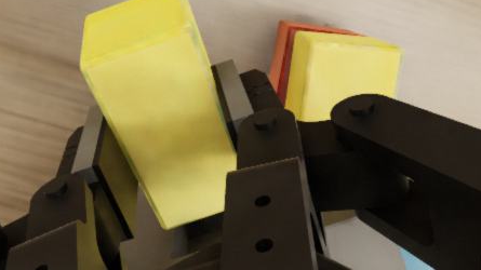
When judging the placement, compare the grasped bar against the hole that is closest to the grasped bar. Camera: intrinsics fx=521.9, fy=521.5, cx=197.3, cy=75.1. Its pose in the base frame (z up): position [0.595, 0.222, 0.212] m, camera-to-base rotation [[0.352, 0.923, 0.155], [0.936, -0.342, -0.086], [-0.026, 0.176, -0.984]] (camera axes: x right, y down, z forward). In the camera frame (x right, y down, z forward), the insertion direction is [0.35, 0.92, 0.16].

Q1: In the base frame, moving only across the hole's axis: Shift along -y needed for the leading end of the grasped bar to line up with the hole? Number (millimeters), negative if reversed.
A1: -1.1

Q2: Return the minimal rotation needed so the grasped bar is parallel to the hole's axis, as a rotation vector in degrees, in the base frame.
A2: [0, -22, 2]

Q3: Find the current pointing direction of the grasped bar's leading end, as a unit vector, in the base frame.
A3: [0.92, -0.04, -0.38]

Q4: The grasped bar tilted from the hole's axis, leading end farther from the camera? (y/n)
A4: Yes

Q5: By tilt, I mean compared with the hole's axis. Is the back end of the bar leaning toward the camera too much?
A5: Yes

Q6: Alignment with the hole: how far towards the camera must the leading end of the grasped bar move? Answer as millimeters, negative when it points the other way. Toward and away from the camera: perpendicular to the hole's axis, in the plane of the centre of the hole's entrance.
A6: +4.4

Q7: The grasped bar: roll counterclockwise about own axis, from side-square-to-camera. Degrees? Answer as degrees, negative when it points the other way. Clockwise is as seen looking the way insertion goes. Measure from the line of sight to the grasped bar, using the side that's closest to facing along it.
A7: -8

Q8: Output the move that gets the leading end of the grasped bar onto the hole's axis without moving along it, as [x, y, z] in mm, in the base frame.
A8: [0.0, 1.1, 4.3]

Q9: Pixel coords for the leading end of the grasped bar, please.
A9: x=203, y=184

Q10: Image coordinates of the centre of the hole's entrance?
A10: x=219, y=220

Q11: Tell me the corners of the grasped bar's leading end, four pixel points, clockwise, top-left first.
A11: x=157, y=169, x=237, y=141, x=257, y=202, x=164, y=233

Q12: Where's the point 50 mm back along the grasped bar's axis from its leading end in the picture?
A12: x=148, y=55

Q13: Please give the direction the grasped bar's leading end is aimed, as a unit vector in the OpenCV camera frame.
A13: [0.30, 0.80, 0.52]

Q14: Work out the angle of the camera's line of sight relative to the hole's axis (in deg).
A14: 66 deg

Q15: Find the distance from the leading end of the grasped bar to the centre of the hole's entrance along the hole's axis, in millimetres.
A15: 11.2 mm

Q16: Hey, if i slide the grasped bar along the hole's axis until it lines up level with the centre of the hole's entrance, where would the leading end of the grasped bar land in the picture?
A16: x=215, y=215

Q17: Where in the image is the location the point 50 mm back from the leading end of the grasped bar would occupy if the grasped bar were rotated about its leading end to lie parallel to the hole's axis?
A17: x=145, y=37

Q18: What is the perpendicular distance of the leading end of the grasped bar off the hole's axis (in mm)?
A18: 4.4 mm
